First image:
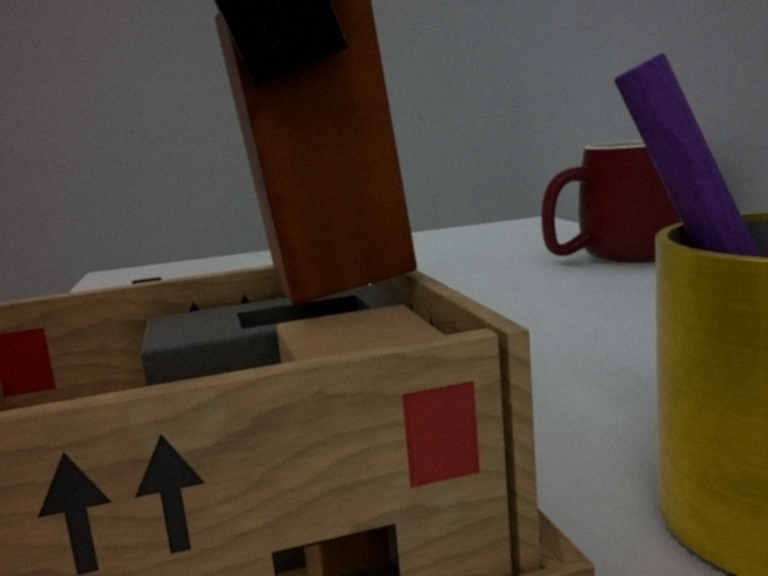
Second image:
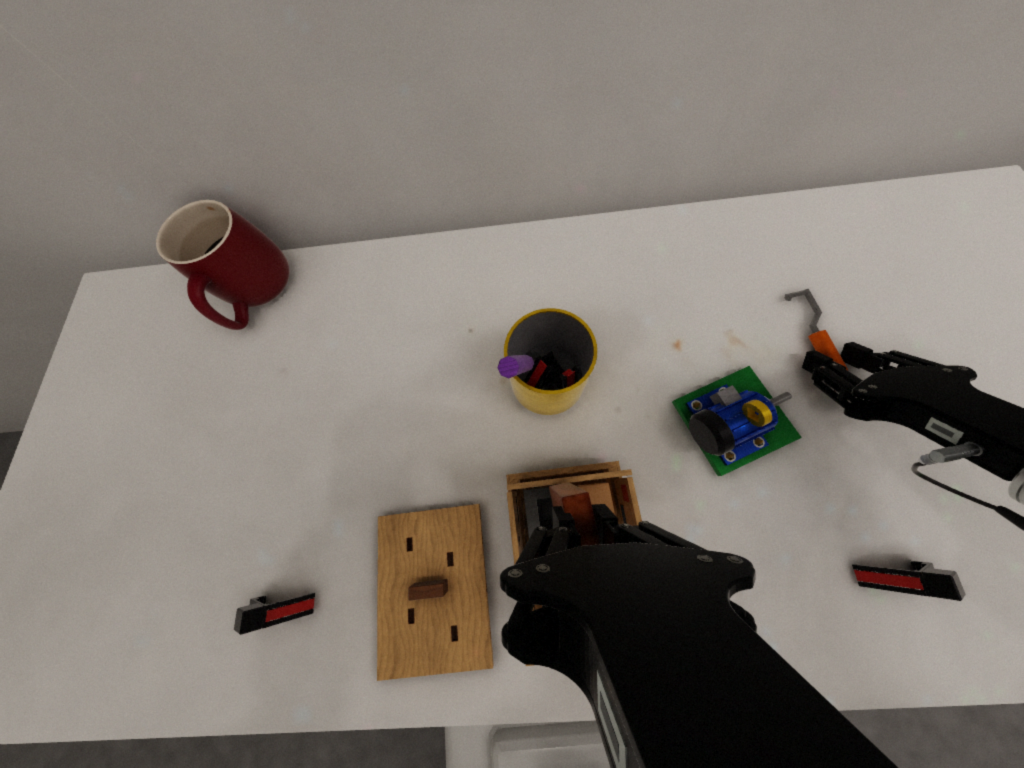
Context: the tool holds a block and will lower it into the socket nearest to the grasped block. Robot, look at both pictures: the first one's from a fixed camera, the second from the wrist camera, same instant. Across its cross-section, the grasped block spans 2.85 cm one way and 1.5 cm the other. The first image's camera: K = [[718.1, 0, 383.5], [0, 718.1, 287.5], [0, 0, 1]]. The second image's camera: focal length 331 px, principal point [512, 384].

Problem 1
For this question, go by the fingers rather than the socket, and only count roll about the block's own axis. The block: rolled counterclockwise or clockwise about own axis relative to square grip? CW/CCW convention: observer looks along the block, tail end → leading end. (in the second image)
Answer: counterclockwise

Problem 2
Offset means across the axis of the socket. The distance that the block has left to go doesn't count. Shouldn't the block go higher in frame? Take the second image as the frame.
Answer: No

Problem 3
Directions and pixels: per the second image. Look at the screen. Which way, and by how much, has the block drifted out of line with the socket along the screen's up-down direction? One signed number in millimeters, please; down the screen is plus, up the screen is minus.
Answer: -10.5 mm

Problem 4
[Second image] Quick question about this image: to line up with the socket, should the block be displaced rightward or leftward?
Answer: It should be displaced leftward.

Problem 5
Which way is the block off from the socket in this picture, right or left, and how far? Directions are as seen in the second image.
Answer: Right, 9.4 mm

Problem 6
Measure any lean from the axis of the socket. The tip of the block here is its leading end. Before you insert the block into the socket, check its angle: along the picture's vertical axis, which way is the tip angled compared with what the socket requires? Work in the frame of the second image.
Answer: Up

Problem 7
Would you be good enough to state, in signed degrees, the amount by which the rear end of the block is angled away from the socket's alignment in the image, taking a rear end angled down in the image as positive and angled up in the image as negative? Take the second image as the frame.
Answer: +6°

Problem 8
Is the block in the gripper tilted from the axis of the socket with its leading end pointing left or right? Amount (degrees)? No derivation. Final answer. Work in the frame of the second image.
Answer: left, 5°
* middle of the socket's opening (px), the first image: [302, 310]
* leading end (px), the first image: [347, 280]
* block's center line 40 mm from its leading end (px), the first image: [309, 96]
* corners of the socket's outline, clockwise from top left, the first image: [236, 312], [355, 294], [371, 308], [241, 329]
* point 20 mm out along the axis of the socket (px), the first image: [292, 226]
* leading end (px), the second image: [563, 504]
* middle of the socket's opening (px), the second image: [550, 519]
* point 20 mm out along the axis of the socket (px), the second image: [551, 522]
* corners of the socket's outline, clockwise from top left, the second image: [536, 499], [557, 496], [564, 541], [541, 543]
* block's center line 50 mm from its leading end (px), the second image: [578, 519]
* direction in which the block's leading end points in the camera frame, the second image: [-0.01, 0.20, 0.98]
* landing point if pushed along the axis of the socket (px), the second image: [562, 504]
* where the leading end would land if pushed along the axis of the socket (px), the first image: [351, 314]

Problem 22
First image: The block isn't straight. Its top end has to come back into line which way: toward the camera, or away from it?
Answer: away

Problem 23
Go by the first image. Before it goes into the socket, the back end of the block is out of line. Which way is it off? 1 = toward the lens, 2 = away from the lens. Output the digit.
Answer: 1

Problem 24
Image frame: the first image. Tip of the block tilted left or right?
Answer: Right

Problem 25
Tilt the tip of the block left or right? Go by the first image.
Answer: Left
